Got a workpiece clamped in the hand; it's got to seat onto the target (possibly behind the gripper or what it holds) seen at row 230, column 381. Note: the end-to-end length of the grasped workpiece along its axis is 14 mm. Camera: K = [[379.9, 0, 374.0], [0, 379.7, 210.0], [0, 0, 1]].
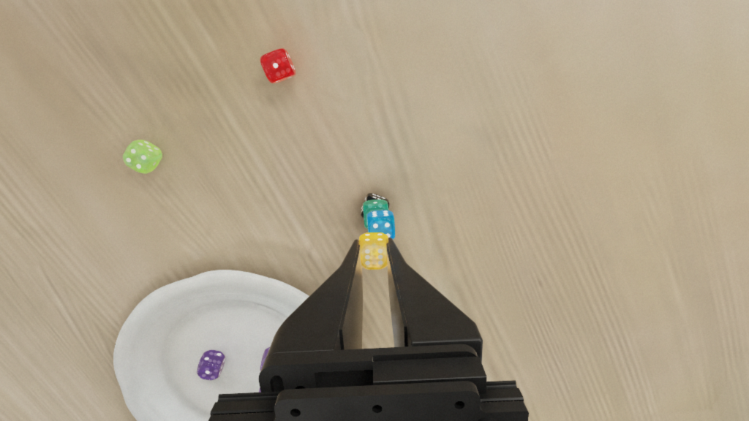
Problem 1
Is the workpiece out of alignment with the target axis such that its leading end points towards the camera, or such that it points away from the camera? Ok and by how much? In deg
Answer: 1.2° towards
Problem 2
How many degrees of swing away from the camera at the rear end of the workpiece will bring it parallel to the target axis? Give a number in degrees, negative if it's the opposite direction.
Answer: -1.2
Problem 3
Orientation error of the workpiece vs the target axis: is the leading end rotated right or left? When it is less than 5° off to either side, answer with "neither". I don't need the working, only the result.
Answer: neither
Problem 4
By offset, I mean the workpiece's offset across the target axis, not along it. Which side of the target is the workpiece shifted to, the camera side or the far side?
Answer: The far side, 3.6 mm.
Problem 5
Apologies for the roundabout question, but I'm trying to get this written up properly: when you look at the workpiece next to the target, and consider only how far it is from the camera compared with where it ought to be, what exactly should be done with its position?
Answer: Move it closer to the camera
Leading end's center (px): [373, 244]
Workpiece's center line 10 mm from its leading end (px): [373, 253]
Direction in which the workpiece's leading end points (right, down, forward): [0.00, -0.33, 0.94]
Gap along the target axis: 8.0 mm
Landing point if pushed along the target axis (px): [373, 238]
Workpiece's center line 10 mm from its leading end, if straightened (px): [374, 252]
